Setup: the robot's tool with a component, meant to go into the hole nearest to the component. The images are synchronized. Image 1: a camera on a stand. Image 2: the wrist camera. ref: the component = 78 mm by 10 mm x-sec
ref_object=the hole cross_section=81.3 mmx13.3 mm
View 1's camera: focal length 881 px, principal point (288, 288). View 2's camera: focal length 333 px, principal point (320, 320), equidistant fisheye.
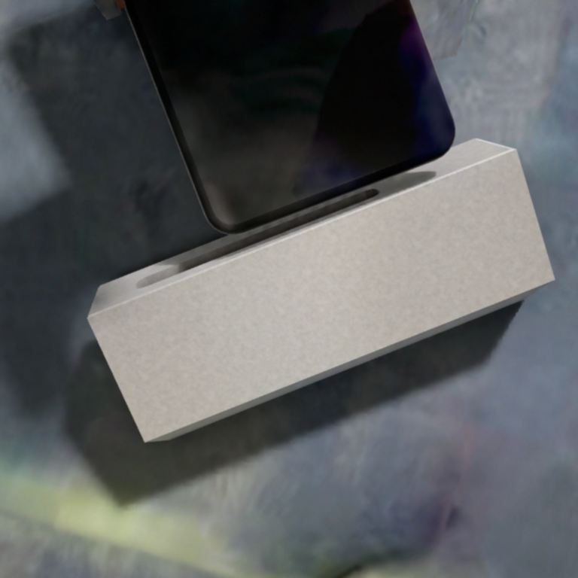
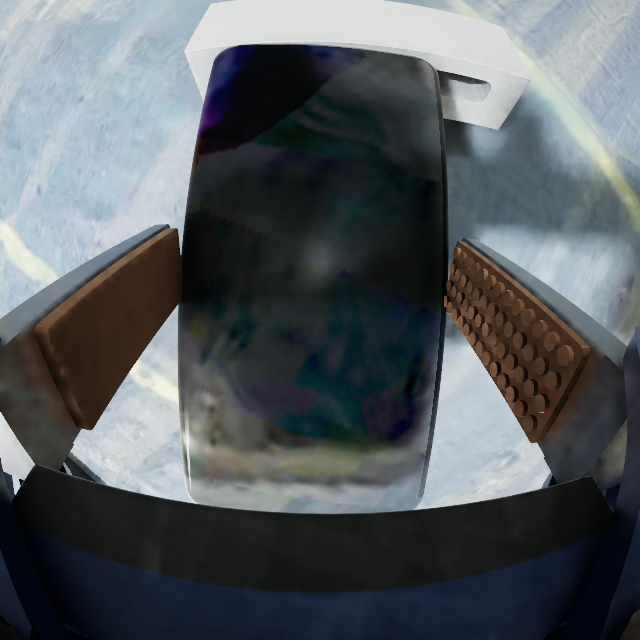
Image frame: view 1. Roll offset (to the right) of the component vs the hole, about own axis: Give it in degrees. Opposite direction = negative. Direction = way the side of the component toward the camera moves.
-2
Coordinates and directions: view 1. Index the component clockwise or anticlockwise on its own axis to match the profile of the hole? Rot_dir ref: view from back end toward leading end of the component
anticlockwise
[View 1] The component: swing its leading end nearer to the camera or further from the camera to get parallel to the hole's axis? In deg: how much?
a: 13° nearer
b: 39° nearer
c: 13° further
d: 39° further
c
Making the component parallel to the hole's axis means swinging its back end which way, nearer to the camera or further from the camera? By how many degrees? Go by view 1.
nearer, 13°
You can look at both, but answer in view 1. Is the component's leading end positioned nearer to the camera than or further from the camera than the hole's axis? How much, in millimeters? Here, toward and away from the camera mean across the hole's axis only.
nearer, 12.6 mm
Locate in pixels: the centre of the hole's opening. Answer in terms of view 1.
(257, 237)
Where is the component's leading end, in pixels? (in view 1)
(339, 197)
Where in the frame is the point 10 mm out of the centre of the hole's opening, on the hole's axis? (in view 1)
(245, 208)
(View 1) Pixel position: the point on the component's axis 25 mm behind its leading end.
(309, 117)
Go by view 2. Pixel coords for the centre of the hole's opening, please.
(395, 75)
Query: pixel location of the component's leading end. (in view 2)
(327, 49)
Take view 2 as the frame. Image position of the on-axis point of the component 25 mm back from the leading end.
(324, 102)
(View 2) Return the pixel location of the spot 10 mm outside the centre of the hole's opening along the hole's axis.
(397, 91)
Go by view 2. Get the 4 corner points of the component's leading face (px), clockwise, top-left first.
(227, 42), (427, 55), (420, 69), (231, 57)
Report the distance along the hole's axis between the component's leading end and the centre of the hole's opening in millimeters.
5.4 mm
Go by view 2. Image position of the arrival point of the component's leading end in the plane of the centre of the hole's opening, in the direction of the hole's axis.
(327, 42)
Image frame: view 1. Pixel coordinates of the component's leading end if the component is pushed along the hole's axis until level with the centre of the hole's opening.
(345, 214)
